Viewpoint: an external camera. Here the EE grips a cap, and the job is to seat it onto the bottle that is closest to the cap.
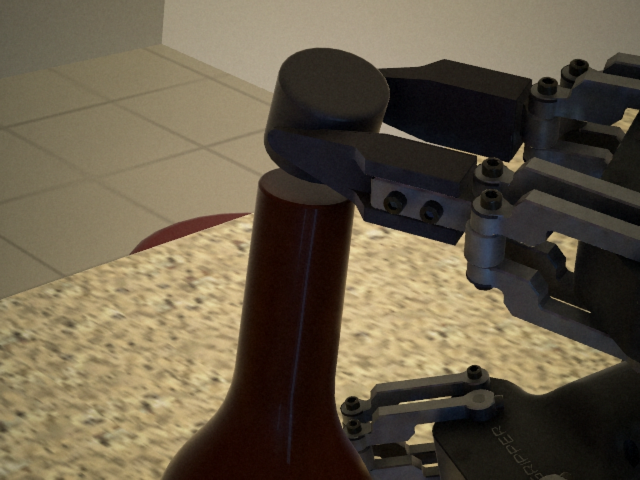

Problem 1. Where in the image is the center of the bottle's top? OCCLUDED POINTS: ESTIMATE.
(307, 185)
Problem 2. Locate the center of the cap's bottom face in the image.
(317, 146)
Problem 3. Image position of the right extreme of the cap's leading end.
(371, 158)
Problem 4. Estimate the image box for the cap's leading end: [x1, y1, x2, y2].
[263, 111, 370, 184]
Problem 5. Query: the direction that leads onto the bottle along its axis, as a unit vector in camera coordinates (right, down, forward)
[-0.11, 0.89, 0.44]
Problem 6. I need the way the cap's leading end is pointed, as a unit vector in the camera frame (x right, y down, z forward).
[-0.20, 0.70, 0.68]
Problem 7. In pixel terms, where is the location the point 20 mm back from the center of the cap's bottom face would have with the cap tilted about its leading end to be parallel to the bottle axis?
(325, 80)
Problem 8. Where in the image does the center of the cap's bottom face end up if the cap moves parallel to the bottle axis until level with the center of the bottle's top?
(313, 180)
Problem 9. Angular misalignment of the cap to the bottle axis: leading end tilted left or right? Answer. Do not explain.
Left
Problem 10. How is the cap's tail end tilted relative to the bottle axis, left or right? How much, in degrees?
Right, 6°
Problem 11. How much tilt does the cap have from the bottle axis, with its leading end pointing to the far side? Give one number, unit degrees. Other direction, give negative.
18
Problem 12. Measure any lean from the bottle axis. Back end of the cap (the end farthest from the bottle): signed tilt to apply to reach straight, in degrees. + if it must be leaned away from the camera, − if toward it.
18°
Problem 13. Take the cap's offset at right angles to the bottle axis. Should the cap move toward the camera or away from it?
toward
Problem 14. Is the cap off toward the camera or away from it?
away
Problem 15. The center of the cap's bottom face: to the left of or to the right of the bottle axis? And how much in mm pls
Right, 1.5 mm
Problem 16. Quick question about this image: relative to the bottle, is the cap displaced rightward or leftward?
It's displaced rightward.
